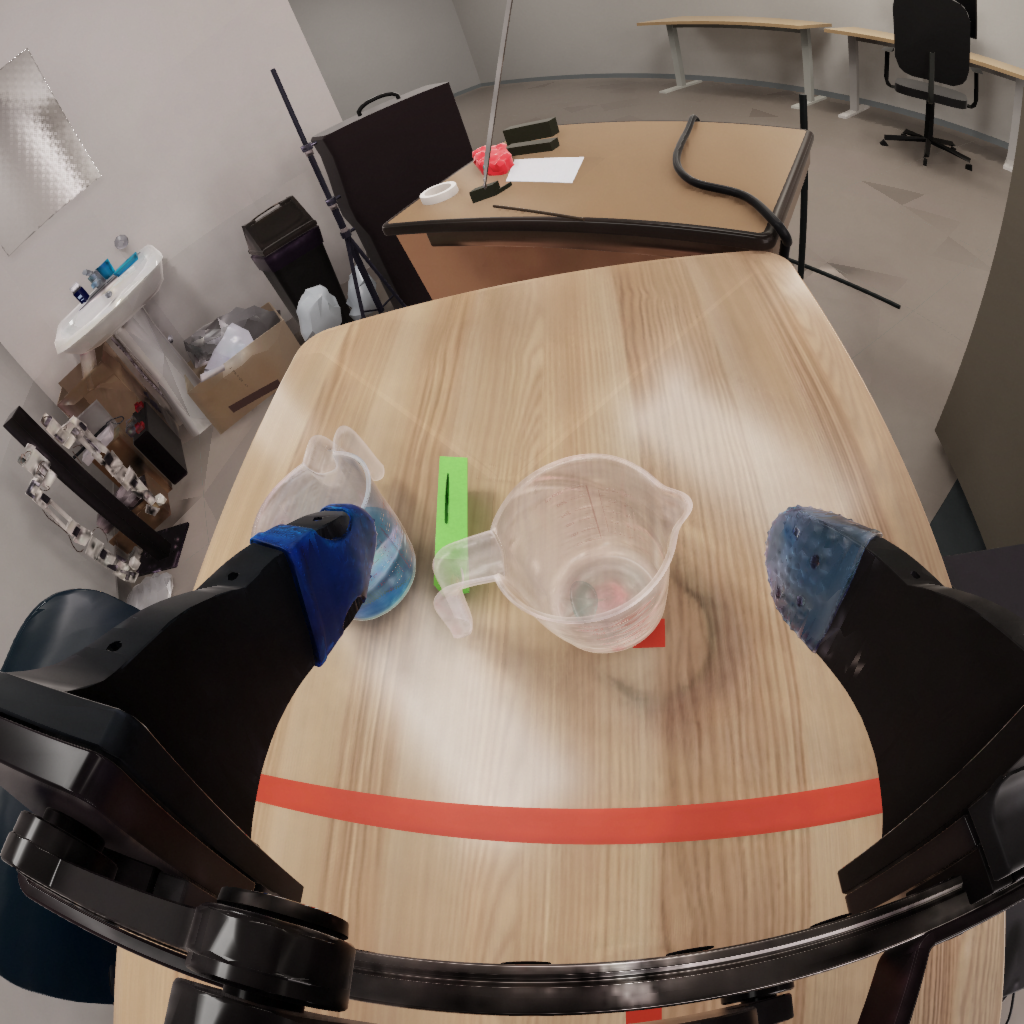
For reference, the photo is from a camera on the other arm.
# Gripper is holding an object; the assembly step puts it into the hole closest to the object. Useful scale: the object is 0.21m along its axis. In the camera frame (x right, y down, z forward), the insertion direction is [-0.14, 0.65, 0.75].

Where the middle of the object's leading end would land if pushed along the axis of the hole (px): (449, 507)
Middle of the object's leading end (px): (484, 176)
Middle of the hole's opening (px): (447, 497)
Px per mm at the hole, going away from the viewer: 1.1
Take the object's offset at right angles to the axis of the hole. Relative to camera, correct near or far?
Far
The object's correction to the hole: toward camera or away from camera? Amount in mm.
Away from camera, 8.8 mm.
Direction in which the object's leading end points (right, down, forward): [-0.13, 0.63, 0.76]
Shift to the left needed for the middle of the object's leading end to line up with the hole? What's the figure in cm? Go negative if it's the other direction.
0.24
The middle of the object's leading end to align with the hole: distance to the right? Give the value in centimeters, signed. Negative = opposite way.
-0.24
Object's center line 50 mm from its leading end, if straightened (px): (500, 63)
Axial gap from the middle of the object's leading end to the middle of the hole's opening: 21.06 cm
